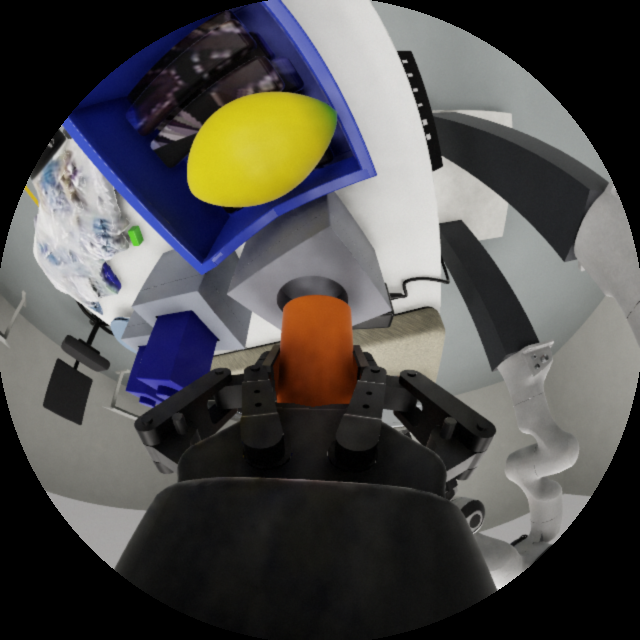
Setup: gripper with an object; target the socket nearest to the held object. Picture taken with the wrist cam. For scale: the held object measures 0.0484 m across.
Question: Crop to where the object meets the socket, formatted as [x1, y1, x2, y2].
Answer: [250, 230, 460, 440]
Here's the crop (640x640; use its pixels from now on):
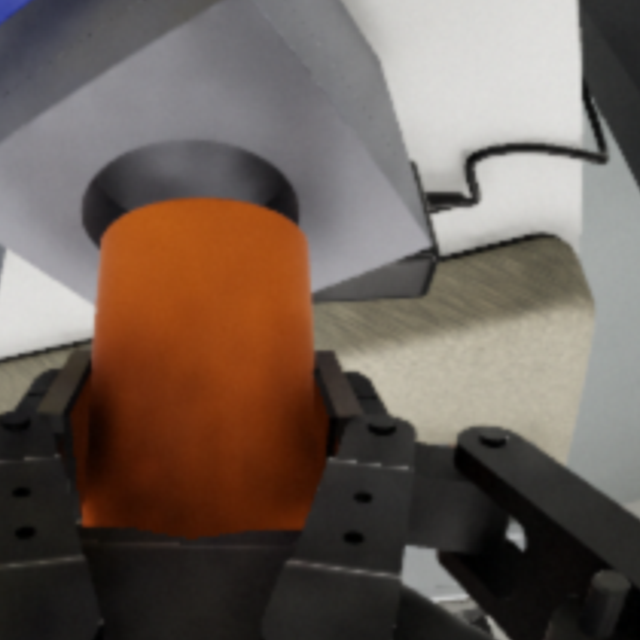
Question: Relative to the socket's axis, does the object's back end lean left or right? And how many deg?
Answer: Left, 1°
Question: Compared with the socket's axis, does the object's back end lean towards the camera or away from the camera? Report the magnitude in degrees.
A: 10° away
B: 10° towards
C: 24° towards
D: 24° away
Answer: A
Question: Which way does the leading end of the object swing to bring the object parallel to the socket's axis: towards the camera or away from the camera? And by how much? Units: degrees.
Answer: Away, 10°
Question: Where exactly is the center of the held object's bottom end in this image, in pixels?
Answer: [204, 250]
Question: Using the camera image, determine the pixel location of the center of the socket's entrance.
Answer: [190, 219]
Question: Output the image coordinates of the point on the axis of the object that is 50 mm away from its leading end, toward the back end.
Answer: [201, 465]
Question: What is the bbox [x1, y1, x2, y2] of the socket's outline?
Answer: [81, 140, 298, 282]
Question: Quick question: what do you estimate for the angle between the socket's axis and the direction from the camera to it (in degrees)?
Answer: 50°
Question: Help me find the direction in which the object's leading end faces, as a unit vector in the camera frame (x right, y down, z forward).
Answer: [0.01, -0.91, 0.42]
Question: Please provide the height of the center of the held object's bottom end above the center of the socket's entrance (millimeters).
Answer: 9.1 mm
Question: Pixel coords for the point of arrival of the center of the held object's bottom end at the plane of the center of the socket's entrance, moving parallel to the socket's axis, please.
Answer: [204, 220]
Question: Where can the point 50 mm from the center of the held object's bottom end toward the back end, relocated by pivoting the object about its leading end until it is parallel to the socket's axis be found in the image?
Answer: [205, 454]
